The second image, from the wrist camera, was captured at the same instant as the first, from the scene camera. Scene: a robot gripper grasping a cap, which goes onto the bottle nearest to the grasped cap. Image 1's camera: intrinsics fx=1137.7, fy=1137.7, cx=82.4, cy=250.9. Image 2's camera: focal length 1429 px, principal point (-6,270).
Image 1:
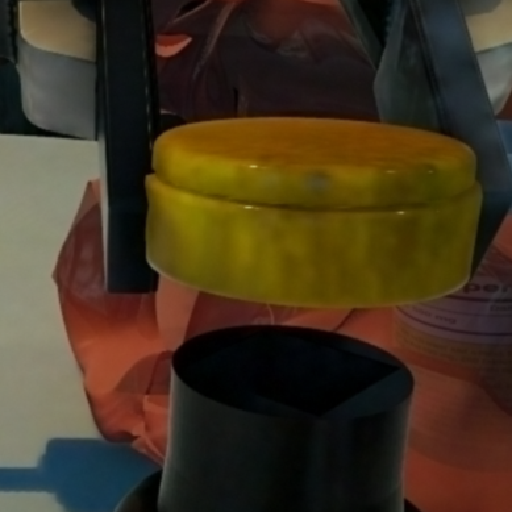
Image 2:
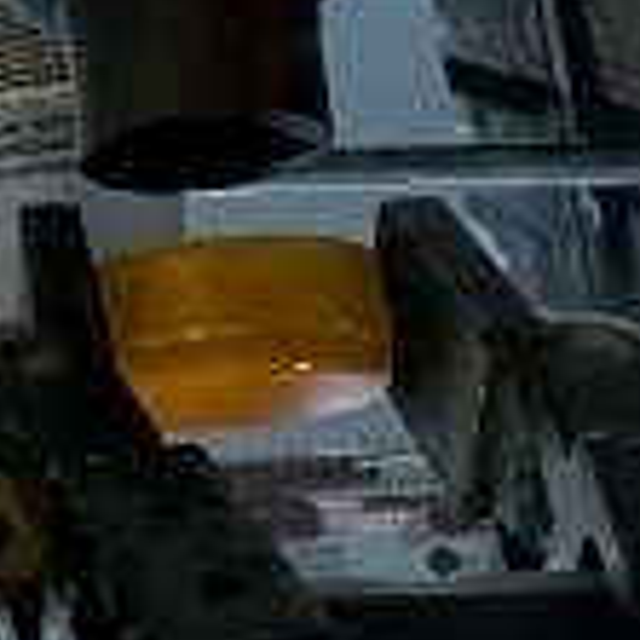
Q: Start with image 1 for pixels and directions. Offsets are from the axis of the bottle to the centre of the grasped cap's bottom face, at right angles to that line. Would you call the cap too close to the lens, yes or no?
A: Yes
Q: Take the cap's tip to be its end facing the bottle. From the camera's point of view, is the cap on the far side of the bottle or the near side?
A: The near side
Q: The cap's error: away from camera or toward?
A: Toward the camera.
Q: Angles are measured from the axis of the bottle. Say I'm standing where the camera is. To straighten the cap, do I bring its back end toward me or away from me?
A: Toward
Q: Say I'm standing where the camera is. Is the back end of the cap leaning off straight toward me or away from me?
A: Away
